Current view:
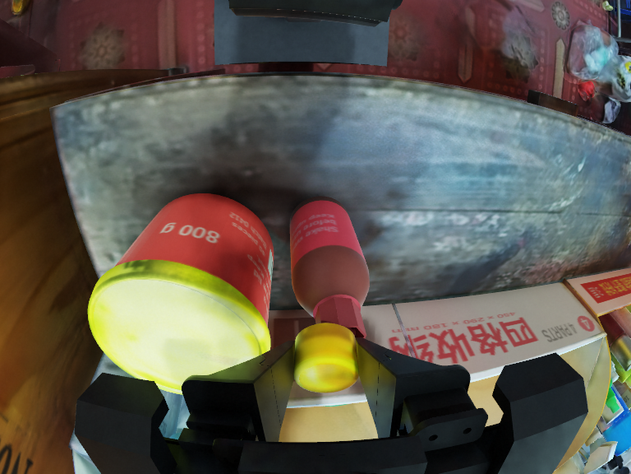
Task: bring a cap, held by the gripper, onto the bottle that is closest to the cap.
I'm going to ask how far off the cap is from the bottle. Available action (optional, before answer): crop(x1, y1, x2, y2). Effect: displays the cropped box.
crop(260, 260, 410, 410)
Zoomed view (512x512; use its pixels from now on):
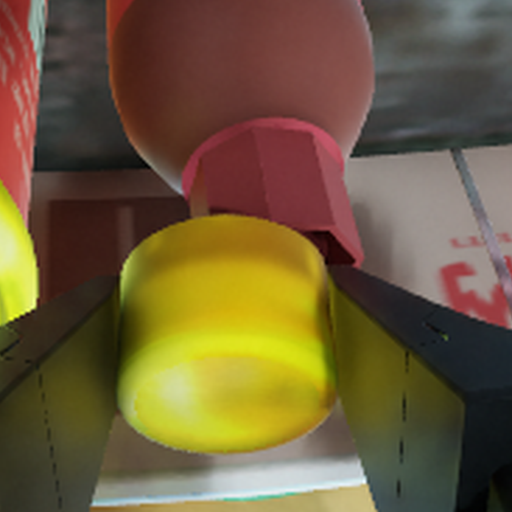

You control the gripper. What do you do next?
Swing the cap's rear end 5° right, pivoting on its leading end. Move the cap 9.7 mm right and 5.7 mm away from the camera. Then push it straight on.

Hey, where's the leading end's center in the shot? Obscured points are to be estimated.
(224, 274)

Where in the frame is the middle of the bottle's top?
(282, 275)

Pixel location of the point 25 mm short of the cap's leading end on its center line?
(227, 399)

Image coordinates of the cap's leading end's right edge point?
(322, 263)

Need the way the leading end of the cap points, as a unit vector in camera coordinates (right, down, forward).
[0.00, -0.54, 0.84]

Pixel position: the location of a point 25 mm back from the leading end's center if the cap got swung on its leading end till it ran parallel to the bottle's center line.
(242, 398)

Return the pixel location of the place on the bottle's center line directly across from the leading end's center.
(284, 284)

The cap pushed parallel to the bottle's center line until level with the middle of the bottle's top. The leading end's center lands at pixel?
(222, 264)
